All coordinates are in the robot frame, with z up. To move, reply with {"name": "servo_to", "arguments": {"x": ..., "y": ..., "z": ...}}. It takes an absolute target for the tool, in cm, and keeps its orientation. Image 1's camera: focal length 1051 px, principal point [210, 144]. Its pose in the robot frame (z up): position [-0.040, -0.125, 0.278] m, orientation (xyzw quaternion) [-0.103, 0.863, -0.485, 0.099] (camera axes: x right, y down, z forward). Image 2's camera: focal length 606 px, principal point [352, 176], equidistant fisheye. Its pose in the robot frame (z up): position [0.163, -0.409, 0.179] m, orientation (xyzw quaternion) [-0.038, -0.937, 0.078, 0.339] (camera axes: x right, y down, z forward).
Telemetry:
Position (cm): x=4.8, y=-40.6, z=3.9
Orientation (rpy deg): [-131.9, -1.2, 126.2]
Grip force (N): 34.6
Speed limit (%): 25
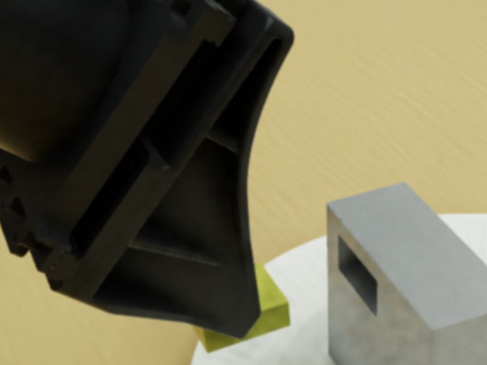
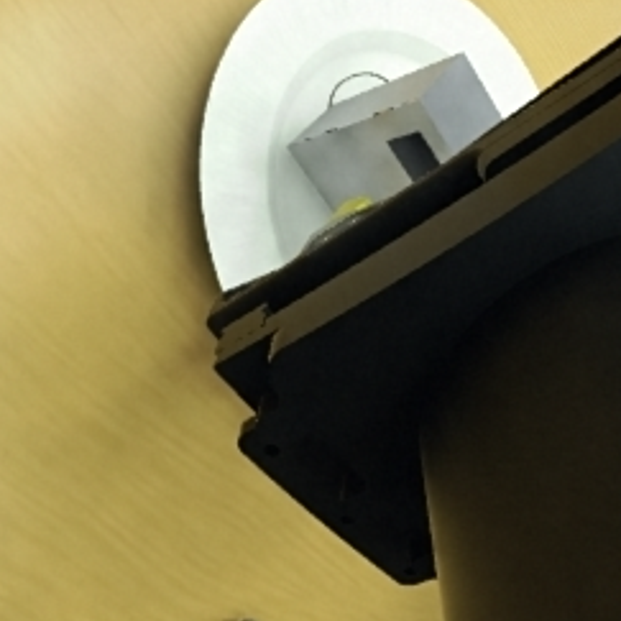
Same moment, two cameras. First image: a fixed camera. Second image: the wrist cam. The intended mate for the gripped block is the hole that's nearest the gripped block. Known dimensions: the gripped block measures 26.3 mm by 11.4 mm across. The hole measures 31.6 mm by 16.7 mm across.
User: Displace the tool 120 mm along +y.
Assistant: {"name": "servo_to", "arguments": {"x": 4.8, "y": -28.6, "z": 3.9}}
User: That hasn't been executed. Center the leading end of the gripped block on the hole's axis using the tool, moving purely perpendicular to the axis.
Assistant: {"name": "servo_to", "arguments": {"x": 4.8, "y": -40.5, "z": 3.7}}
